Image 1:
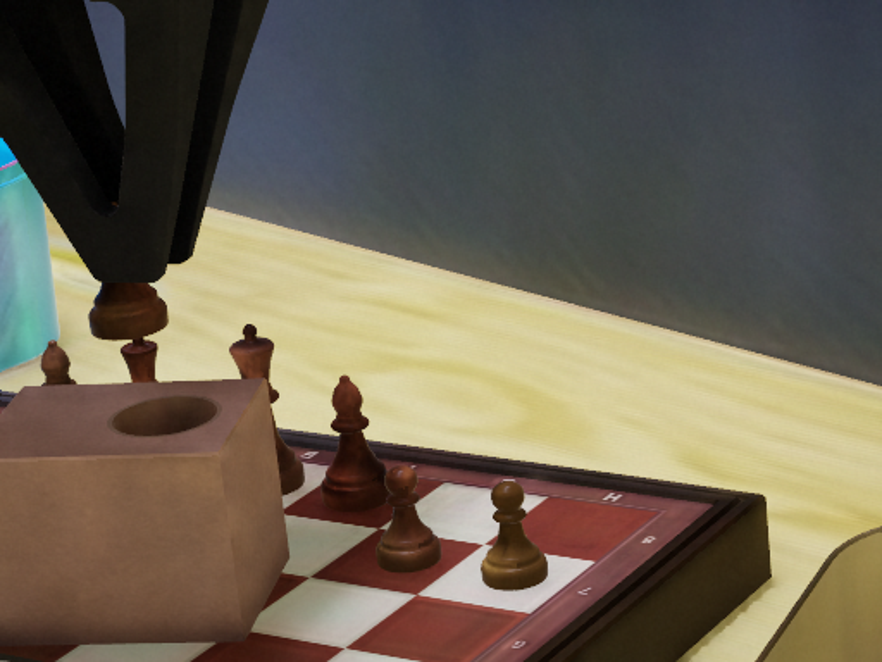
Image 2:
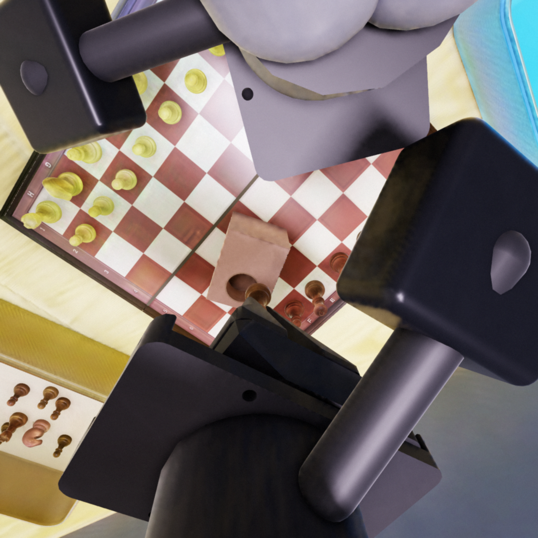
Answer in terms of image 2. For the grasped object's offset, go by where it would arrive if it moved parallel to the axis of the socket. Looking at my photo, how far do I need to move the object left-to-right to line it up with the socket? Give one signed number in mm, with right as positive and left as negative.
-10.2 mm

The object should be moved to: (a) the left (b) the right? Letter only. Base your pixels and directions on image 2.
a

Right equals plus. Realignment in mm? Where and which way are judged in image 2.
-10.2 mm

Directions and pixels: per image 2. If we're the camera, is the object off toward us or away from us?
toward us
